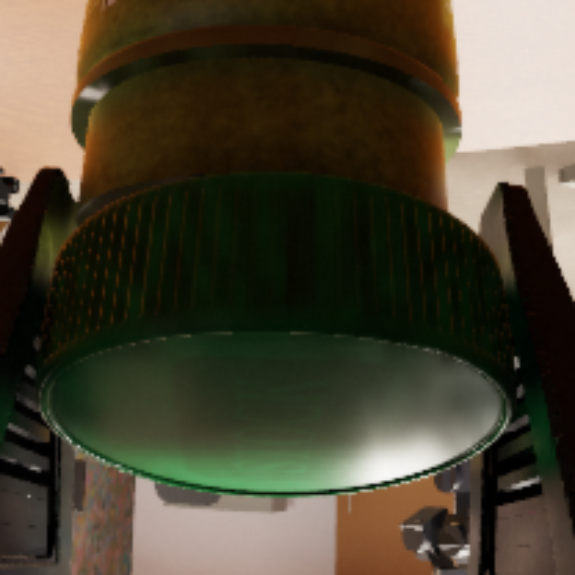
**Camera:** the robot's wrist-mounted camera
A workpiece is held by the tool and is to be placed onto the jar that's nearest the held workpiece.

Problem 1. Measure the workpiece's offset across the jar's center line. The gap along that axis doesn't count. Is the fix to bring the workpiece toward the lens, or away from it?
Away from the lens, 5 mm.

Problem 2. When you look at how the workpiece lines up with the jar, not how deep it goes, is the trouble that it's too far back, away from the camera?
No

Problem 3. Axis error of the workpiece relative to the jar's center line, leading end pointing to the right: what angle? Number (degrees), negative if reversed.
0

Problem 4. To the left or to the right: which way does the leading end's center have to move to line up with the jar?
left

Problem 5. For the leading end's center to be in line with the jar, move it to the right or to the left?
left

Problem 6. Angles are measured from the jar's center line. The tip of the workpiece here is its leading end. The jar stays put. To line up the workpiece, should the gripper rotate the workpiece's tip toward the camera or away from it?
Rotate the tip 18° toward the camera.

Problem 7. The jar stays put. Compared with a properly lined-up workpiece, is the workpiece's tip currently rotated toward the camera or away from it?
The tip is rotated 18° away from the camera.

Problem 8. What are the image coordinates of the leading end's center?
(277,311)

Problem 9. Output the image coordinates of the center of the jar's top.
(263,243)

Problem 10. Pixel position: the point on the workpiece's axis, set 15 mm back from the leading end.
(275,402)

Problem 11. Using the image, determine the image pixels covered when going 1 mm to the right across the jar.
6.3

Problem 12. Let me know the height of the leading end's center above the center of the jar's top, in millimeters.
12

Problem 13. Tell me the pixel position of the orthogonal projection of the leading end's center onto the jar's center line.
(260,316)

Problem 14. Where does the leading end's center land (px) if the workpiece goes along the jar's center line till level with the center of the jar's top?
(279,235)
